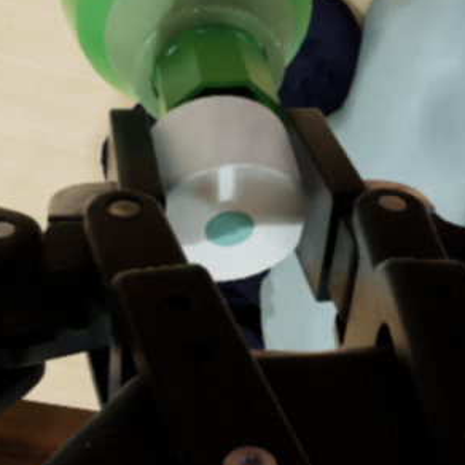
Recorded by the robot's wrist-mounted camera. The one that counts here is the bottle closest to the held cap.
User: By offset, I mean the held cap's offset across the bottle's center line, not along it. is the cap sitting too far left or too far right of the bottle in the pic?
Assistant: too far left
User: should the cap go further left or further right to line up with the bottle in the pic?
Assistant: further right
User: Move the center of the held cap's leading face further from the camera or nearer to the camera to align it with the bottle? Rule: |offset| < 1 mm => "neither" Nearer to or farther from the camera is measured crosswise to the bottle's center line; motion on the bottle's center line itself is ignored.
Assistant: Nearer
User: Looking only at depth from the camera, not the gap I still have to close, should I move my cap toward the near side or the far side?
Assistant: Toward the near side.
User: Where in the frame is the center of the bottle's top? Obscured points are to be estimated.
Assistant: (222, 127)
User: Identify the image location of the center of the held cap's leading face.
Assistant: (214, 154)
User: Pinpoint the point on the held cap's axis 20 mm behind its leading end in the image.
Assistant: (229, 226)
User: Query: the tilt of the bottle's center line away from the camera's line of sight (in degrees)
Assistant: 39.9°
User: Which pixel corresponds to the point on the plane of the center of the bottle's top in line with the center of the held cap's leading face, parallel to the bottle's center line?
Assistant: (210, 136)
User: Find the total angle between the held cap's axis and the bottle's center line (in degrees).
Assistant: 0.6°
